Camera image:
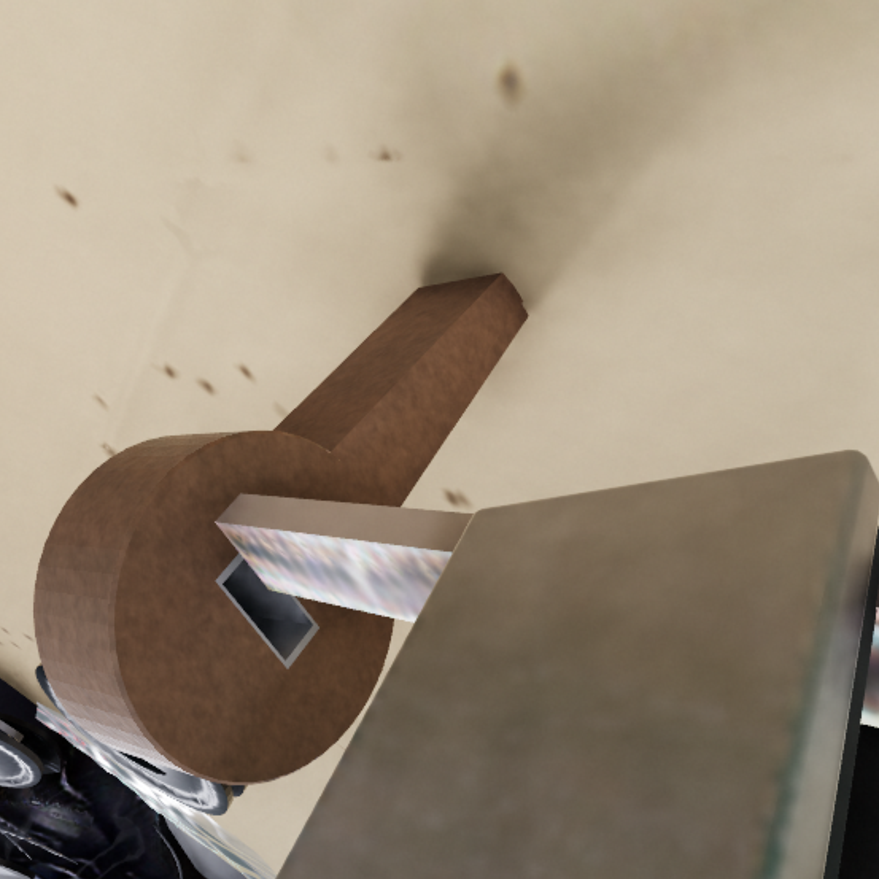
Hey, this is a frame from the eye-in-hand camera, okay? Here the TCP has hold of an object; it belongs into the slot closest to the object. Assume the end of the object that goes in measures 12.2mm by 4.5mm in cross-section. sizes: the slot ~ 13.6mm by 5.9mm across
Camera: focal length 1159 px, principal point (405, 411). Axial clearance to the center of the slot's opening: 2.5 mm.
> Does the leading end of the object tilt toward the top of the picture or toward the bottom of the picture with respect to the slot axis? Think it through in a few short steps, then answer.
Leading end at (251, 541)
20 mm back along its center line: (352, 559)
If it were straight, that would be at (362, 548)
The difference has a component of 11.4 px toward the bottom of the picture
At about 9.63 px/mm, that's 11.4 / 9.63 = 1.2 mm
Its rear end leans asin(1.2 / 20) = 3° that way, so its leading end points toward the top of the picture
So: Up
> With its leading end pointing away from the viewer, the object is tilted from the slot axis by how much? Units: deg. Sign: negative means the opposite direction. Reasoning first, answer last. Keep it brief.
If it were straight, the object would be seen about 36° from end-on
It's seen about 32° from end-on
Its rear end leans 36 - 32 = 4° toward the viewer, so its leading end points away from the viewer
So: 4
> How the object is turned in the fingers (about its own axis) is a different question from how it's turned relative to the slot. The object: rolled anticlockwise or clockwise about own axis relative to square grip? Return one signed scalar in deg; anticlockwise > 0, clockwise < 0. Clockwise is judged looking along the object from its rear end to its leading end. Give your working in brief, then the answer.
Across its leading end, its midline runs from (239, 556) to (263, 527)
Square in the fingers, that would run from (239, 555) to (263, 527)
So it's rolled about 1° anticlockwise
So: 1
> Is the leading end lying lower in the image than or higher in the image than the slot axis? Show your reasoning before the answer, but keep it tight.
Leading end at (251, 541), slot at (269, 605)
Gap along the axis ≈ 2.5 mm
Pushed straight in, it lands at (239, 541)
Its miss has a component of 61.0 px toward the top of the picture
Scale that way ≈ 8.4 px/mm
Offset = 61.0 / 8.4 = 7.3 mm
So: Higher
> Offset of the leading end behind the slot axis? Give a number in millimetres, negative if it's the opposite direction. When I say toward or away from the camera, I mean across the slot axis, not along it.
-5.5
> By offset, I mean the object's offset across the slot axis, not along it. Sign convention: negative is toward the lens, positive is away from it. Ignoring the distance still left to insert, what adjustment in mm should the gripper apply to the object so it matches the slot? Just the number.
5.5
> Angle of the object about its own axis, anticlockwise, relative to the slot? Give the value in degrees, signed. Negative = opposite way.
2
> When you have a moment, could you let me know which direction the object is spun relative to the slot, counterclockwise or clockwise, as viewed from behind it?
Counterclockwise
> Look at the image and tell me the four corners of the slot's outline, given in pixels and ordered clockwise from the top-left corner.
(252, 548), (313, 624), (285, 661), (222, 584)
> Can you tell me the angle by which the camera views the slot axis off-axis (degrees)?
37°
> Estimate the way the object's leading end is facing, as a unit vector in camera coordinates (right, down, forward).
[-0.63, 0.00, 0.78]
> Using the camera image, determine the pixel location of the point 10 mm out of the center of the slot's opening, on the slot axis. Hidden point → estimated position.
(321, 611)
